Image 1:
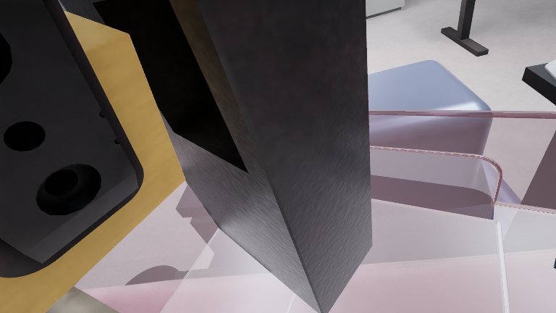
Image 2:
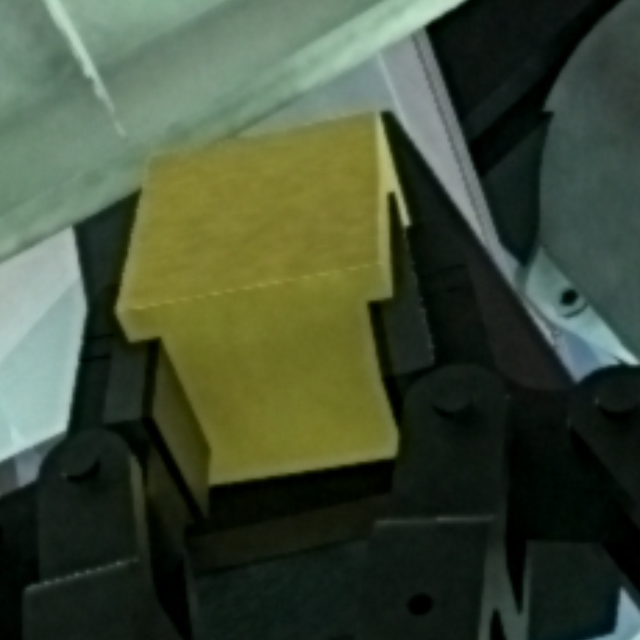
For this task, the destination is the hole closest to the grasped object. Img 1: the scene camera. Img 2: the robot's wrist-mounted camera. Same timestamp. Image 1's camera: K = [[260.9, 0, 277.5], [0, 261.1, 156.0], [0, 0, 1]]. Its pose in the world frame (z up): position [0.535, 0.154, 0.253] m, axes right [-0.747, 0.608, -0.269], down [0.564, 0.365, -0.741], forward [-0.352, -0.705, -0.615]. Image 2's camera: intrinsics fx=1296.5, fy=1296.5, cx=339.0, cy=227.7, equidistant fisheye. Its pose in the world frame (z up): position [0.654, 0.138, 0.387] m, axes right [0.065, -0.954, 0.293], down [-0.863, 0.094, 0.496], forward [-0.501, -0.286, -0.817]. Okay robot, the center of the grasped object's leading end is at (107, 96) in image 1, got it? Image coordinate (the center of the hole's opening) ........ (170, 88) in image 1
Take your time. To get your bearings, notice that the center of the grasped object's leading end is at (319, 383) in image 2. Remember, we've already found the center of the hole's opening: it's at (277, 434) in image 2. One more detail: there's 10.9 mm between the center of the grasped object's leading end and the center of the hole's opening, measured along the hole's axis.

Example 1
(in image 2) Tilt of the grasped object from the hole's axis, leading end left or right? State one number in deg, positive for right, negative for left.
11

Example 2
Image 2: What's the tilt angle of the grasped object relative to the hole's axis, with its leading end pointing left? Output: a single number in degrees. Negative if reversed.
-11

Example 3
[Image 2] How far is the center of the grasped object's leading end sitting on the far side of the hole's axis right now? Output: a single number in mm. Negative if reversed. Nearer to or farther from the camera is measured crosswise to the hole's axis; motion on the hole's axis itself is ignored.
-1.7
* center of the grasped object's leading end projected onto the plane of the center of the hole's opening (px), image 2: (324, 436)

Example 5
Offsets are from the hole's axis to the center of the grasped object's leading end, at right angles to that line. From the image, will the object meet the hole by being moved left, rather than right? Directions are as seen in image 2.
Yes

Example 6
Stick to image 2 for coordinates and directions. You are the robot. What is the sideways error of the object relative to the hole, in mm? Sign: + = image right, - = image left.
+7.2 mm
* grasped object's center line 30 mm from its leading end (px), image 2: (264, 233)
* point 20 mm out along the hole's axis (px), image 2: (265, 334)
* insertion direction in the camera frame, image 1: [0.66, -0.61, 0.44]
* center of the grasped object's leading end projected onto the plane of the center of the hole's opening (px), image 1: (151, 73)
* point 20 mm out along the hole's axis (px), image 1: (82, 139)

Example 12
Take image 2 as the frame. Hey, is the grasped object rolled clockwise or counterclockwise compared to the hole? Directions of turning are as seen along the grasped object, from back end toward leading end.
clockwise

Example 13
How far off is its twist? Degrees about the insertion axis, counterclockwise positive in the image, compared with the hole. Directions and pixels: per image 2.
-17

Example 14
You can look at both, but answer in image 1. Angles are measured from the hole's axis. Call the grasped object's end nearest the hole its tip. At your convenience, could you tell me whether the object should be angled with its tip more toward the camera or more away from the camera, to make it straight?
Toward

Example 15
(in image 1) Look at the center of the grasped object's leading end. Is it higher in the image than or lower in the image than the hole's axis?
higher
